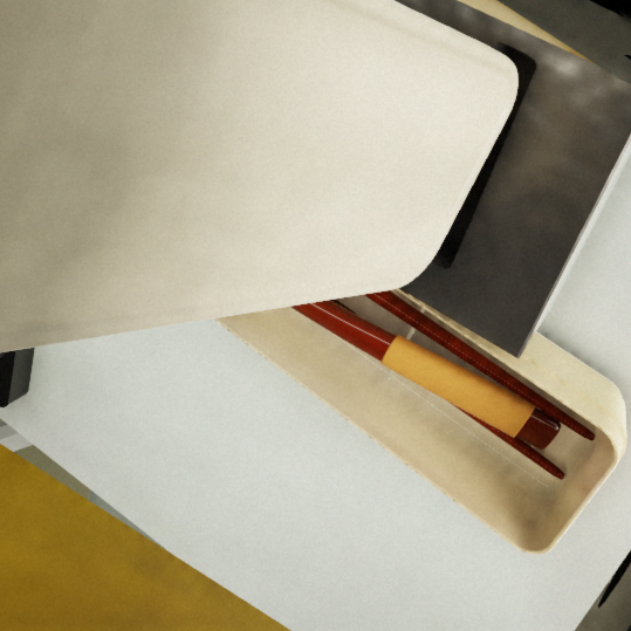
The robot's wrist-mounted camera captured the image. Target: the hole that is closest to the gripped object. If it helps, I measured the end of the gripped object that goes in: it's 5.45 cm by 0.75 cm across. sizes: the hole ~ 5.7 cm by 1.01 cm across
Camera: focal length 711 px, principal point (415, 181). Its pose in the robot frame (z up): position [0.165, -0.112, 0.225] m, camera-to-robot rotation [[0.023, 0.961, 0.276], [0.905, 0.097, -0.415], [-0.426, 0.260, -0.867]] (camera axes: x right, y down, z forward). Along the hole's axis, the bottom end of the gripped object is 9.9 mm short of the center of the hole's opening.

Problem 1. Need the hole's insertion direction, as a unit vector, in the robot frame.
[0.00, 0.00, -1.00]
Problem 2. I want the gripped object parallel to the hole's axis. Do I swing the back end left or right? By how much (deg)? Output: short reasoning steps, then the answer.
Leading end at (463, 175)
50 mm back along its center line: (319, 160)
If it were straight, that would be at (347, 255)
The difference has a component of 34.4 px left
At about 5.45 px/mm, that's 34.4 / 5.45 = 6.3 mm
Its back end leans asin(6.3 / 50) = 7° that way, so its leading end points right
=> 7° right
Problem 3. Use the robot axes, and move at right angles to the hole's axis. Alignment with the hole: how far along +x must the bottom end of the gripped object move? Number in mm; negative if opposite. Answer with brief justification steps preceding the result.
Move right ≈ -1.7 mm, along [0.03, 1.00, 0.00]
Move toward the bottom of the picture ≈ -0.1 mm, along [1.00, -0.03, 0.00]
x: -1.7 × 0.03 + -0.1 × 1.0 = -0.2 mm
=> -0.2
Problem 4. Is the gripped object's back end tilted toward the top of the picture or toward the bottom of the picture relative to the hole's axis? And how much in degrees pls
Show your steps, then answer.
Leading end at (463, 175)
50 mm back along its center line: (319, 160)
If it were straight, that would be at (347, 255)
The difference has a component of 85.0 px toward the top of the picture
At about 5.94 px/mm, that's 85.0 / 5.94 = 14.3 mm
Its back end leans asin(14.3 / 50) = 17° that way, so its leading end points toward the bottom of the picture
=> 17° up
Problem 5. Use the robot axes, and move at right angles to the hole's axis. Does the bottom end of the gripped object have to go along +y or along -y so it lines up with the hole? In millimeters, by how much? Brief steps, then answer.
Move right ≈ -1.7 mm, along [0.03, 1.00, 0.00]
Move toward the bottom of the picture ≈ -0.1 mm, along [1.00, -0.03, 0.00]
y: -1.7 × 1.0 + -0.1 × -0.03 = -1.7 mm
=> 1.7 mm -y
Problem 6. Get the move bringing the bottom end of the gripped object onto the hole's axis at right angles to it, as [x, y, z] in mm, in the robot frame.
[-0.2, -1.7, 0.0]
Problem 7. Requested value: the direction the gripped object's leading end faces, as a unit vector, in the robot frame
[0.29, 0.12, -0.95]
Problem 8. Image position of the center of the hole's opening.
(472, 163)
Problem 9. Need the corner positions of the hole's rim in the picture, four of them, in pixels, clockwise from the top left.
(498, 40), (539, 59), (448, 271), (414, 252)
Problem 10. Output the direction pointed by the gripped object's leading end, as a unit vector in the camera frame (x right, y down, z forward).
[0.52, 0.04, 0.85]
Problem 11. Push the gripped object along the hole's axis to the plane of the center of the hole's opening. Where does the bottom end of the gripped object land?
(479, 165)
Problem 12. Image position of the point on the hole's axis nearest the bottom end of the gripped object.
(456, 174)
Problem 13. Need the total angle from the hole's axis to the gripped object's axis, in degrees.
18
